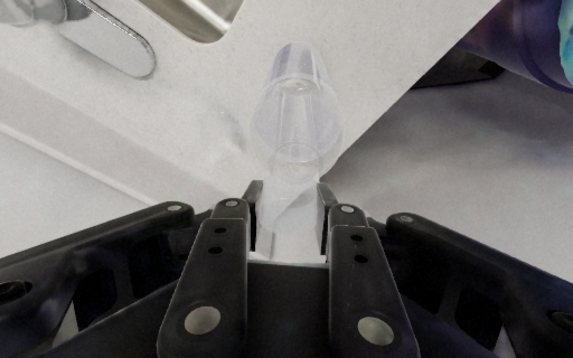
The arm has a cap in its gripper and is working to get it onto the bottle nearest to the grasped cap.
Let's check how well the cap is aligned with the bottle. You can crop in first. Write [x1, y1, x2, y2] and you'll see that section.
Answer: [210, 70, 350, 210]
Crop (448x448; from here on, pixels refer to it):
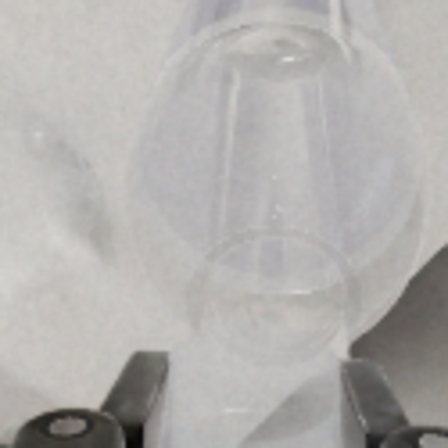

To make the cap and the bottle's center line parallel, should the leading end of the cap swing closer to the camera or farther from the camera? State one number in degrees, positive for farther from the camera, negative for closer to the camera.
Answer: +10.9

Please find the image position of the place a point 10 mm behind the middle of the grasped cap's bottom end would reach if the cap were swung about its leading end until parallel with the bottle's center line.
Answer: x=250, y=425

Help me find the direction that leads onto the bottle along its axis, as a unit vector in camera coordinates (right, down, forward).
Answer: [0.04, -0.57, 0.82]

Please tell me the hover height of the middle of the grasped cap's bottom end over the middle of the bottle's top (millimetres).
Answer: 23

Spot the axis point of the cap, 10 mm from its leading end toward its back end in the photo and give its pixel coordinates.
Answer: x=250, y=433

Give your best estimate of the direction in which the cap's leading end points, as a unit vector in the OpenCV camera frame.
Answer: [0.04, -0.71, 0.70]

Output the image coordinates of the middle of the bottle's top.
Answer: x=273, y=310

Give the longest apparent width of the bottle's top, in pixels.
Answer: 179

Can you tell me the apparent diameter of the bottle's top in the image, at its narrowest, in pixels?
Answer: 150

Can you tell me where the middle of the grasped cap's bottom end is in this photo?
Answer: x=252, y=385

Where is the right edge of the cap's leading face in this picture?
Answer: x=344, y=388

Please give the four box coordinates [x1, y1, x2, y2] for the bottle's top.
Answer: [184, 231, 363, 382]

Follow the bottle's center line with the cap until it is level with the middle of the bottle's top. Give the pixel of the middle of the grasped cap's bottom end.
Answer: x=256, y=308

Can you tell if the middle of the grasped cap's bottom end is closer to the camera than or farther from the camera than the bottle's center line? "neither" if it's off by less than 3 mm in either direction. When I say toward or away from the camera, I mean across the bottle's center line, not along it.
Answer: neither
